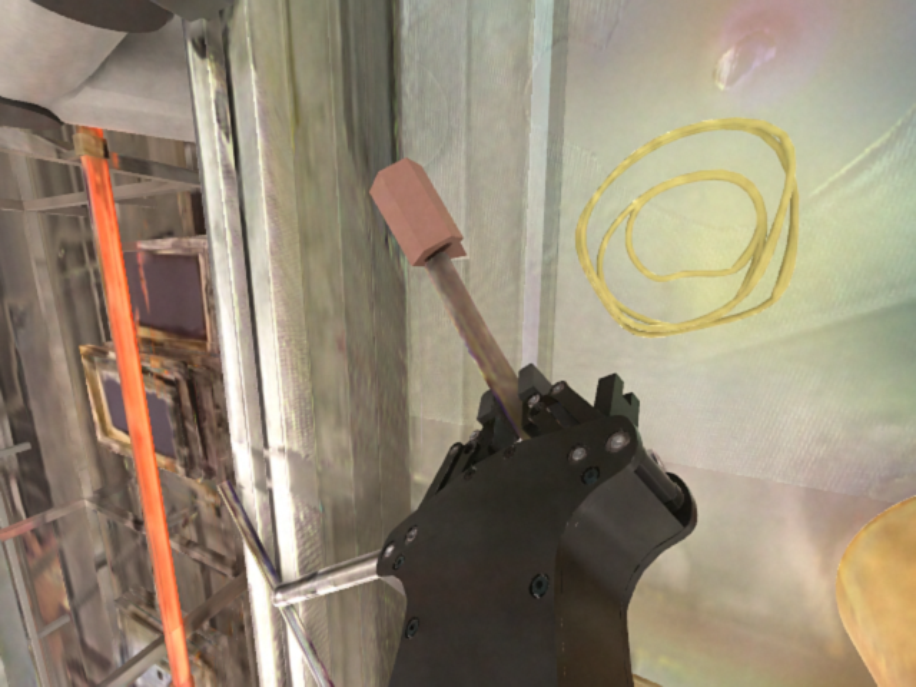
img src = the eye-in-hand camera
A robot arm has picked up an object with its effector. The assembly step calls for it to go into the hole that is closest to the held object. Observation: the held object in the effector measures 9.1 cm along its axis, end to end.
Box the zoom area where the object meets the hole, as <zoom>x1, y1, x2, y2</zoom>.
<zoom>350, 180, 500, 330</zoom>
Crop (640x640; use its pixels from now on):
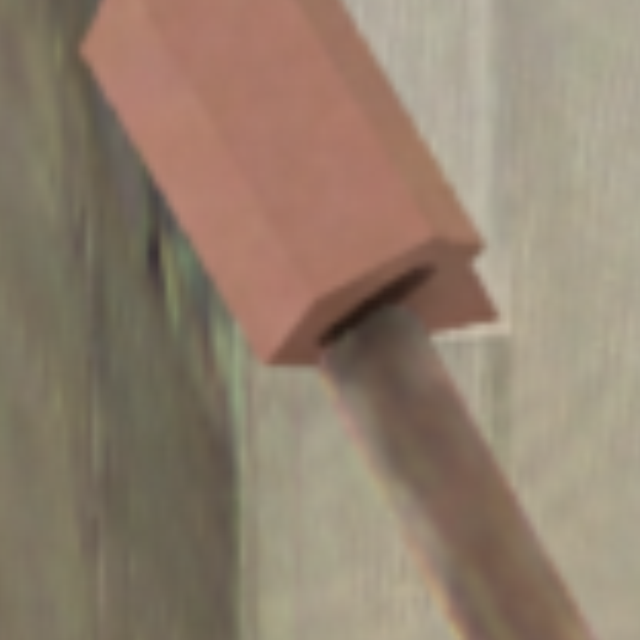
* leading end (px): (359, 335)
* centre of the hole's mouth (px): (375, 306)
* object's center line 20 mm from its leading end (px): (449, 489)
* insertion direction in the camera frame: [-0.50, -0.87, 0.06]
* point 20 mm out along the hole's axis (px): (471, 471)
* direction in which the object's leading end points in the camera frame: [-0.48, -0.85, 0.22]
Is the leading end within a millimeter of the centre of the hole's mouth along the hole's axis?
yes
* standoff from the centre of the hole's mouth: 1 mm
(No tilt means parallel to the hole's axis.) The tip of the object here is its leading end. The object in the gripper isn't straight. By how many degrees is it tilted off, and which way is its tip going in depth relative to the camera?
9.6°, tip away from the camera
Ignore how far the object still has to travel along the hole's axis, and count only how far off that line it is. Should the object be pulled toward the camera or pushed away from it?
pulled
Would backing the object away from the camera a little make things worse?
Yes
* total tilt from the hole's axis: 9.6°
